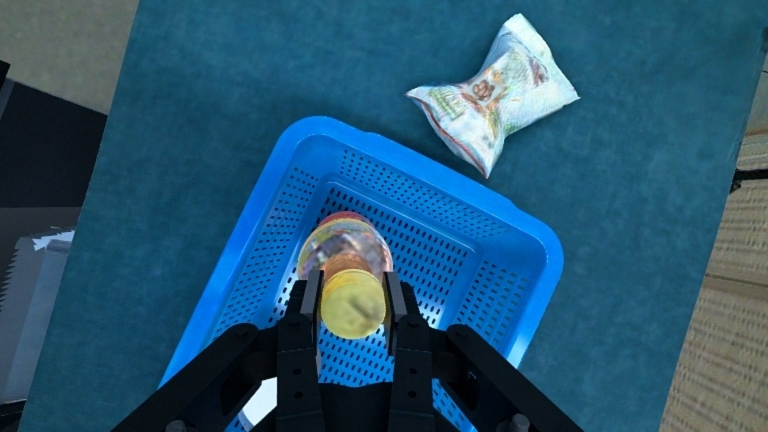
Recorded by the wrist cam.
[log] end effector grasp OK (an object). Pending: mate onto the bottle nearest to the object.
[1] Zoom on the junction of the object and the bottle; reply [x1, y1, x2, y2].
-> [300, 230, 420, 350]
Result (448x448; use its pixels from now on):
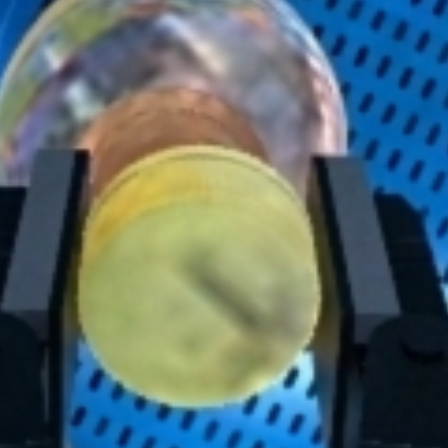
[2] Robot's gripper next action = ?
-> Tilt the object's rear end 14 degrees up in the image, pivoting on its leading end. Move the object 4.1 mm left and 1.7 mm up in the image. Then push it straight on.
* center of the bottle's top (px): (169, 208)
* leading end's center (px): (198, 251)
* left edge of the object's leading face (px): (80, 253)
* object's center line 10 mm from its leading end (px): (198, 289)
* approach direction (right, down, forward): [-0.08, -0.03, 1.00]
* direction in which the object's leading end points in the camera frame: [-0.08, -0.26, 0.96]
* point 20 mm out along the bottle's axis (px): (166, 241)
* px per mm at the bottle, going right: 7.0
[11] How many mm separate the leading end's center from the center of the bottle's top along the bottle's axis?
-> Can't tell exactly from nearly end-on: about 9 to 31 mm. A side view would help.
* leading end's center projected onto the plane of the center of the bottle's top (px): (197, 219)
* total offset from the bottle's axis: 4.5 mm
